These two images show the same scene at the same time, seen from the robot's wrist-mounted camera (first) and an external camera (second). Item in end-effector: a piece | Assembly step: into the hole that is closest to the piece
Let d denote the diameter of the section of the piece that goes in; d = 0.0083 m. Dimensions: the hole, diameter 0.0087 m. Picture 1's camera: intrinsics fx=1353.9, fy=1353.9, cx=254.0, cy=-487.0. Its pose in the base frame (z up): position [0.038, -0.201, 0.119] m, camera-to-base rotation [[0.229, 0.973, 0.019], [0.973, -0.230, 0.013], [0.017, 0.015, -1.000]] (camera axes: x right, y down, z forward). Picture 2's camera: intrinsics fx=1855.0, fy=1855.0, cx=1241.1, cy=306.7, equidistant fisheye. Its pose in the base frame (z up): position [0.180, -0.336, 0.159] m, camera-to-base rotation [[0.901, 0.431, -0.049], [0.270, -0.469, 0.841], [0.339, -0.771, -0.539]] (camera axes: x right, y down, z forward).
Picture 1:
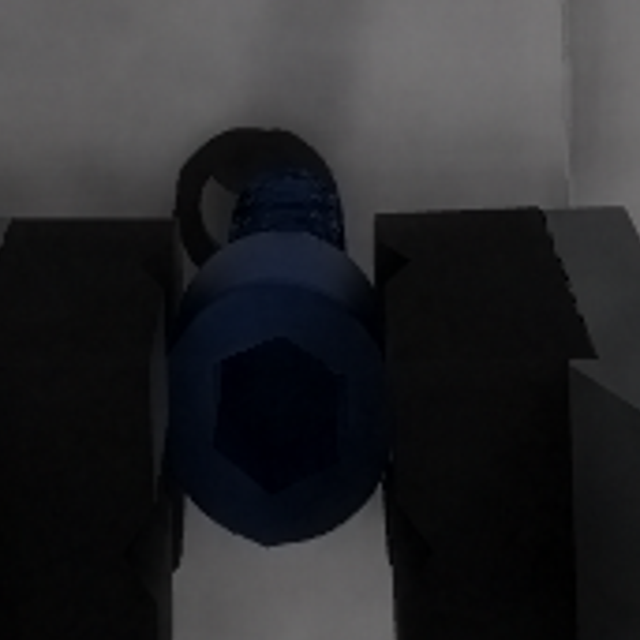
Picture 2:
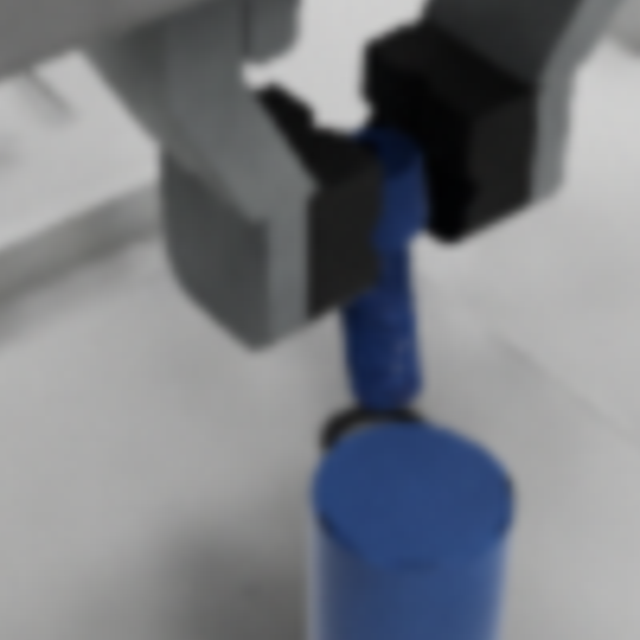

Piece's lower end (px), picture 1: [287, 223]
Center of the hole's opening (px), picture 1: [257, 208]
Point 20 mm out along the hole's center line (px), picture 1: [263, 377]
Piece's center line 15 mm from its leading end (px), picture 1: [282, 305]
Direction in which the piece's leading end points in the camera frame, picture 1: [0.04, 0.17, 0.98]
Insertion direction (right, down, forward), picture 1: [-0.02, -0.02, 1.00]
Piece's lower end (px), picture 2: [386, 388]
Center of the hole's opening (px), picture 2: [378, 441]
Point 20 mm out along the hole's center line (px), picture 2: [388, 299]
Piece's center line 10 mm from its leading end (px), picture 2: [376, 311]
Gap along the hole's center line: 5.4 mm
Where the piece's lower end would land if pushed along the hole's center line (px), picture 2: [383, 425]
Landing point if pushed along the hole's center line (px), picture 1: [284, 186]
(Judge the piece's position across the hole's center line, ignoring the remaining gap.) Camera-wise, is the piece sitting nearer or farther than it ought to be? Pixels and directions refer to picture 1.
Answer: nearer
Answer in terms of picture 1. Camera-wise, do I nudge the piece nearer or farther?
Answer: farther
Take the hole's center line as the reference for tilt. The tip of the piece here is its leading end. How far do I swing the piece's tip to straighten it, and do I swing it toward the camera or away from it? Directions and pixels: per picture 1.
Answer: 11°, toward the camera
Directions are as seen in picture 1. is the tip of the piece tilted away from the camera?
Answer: yes
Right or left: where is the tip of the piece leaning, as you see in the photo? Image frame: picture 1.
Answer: right
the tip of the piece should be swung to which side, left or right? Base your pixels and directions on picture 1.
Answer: left
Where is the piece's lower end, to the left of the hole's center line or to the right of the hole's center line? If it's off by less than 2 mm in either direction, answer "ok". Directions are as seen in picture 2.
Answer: ok
